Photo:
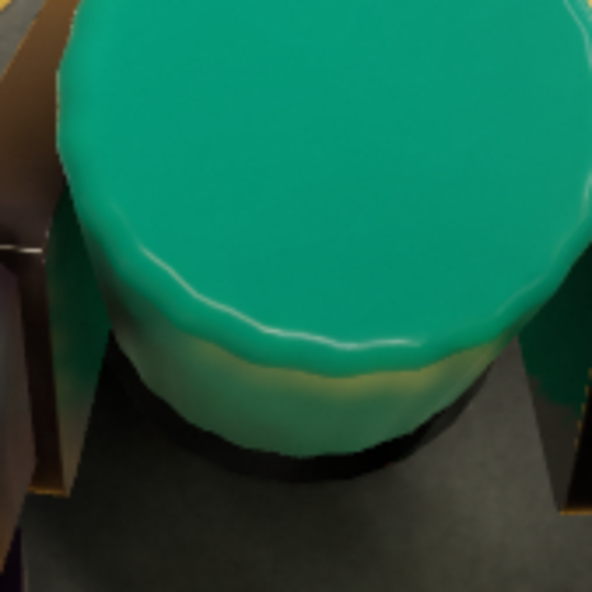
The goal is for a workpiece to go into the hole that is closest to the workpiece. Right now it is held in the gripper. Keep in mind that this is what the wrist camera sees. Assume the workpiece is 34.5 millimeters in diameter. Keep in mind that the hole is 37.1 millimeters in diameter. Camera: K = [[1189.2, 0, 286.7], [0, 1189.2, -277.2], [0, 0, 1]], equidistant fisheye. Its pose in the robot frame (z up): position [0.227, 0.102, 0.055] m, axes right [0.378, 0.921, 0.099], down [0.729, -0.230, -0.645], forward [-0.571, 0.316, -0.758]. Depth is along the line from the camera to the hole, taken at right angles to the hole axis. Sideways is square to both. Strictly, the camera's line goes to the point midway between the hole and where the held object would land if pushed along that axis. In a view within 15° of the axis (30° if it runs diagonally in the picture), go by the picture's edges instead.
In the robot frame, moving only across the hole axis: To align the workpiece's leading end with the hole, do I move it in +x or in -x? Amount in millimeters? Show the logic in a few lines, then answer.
Move right ≈ 0.3 mm, along [0.73, 0.69, 0.00]
Move away from the camera ≈ -0.3 mm, along [-0.69, 0.73, 0.00]
x: 0.3 × 0.73 + -0.3 × -0.69 = 0.4 mm
Answer: +x, 0.4 mm
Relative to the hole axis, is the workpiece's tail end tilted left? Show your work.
Bottom at (306, 260)
30 mm back along its center line: (334, 134)
If it were straight, that would be at (361, 142)
The difference has a component of 26.9 px left
At about 16.01 px/mm, that's 26.9 / 16.01 = 1.7 mm
Its tail end leans asin(1.7 / 30) = 3° that way, so its bottom points right
Answer: Yes
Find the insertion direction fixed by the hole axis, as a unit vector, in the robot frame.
[0.00, 0.00, -1.00]
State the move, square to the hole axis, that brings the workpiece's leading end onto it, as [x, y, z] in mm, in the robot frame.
[0.5, 0.0, 0.0]
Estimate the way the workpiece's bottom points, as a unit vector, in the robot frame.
[0.04, 0.04, -1.00]
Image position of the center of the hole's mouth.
(302, 278)
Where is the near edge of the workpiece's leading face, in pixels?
(218, 439)
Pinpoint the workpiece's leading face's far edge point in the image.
(383, 95)
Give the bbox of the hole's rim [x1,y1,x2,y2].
[89, 88, 509, 484]
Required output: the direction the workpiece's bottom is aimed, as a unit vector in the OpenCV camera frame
[-0.04, 0.66, 0.75]
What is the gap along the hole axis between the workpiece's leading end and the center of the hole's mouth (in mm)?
4.5 mm
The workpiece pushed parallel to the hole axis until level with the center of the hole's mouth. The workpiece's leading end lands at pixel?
(300, 273)
